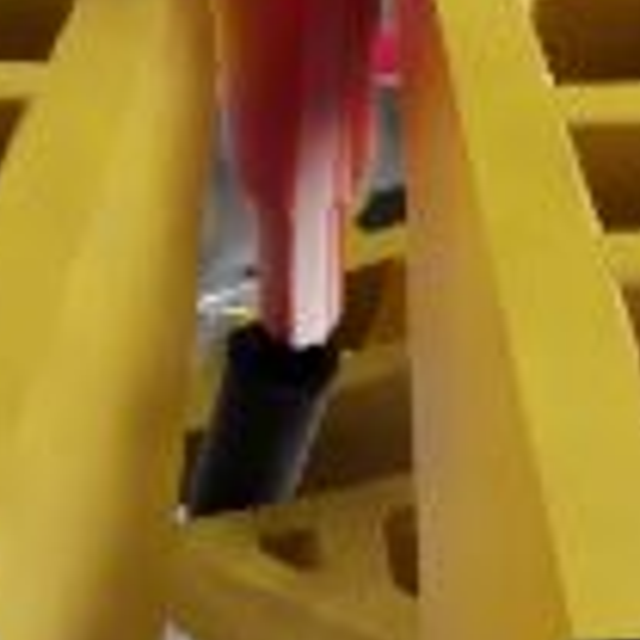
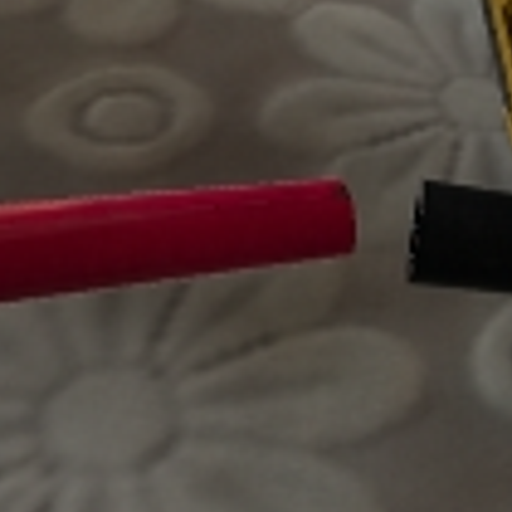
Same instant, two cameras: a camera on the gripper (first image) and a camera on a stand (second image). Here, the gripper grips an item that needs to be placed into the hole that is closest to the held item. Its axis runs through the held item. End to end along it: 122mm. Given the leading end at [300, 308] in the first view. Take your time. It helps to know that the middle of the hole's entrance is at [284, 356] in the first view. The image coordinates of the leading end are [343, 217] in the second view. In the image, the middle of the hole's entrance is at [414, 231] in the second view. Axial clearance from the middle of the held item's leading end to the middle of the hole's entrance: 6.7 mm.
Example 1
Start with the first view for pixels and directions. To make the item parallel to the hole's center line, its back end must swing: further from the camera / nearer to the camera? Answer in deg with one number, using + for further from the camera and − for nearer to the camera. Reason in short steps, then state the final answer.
If it were straight, the item would be seen about 41° from end-on
It's seen about 20° from end-on
Its back end leans 41 - 20 = 21° nearer to the camera, so its leading end points further from the camera
Answer: 21
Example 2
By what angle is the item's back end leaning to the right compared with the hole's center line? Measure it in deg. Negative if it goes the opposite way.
-6
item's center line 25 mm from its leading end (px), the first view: [298, 202]
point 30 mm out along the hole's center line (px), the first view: [348, 143]
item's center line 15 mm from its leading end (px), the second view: [163, 237]
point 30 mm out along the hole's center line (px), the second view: [55, 185]
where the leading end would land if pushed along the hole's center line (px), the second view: [414, 227]
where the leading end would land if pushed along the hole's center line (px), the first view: [287, 350]
